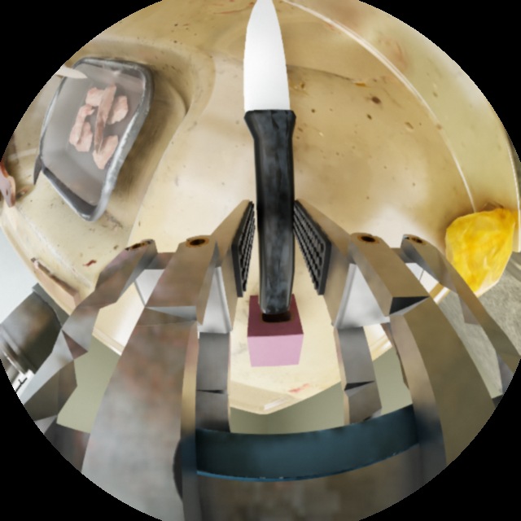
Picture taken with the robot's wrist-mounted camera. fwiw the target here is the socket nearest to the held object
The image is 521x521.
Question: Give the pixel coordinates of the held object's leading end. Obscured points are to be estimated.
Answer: (274, 310)

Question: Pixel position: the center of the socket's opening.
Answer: (276, 316)

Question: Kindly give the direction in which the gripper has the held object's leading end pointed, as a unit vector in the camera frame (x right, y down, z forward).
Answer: [0.04, 0.88, 0.47]

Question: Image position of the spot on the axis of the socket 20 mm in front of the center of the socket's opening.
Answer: (277, 298)

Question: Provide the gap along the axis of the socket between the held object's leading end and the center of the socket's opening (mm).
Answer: 10.3 mm

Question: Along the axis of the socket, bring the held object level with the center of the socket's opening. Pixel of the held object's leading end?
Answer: (274, 319)

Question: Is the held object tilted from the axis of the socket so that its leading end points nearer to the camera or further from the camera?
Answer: Further

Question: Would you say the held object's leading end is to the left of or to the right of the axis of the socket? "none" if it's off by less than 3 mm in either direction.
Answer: none

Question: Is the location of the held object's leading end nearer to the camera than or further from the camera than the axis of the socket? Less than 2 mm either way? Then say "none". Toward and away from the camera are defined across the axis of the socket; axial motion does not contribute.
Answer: Nearer
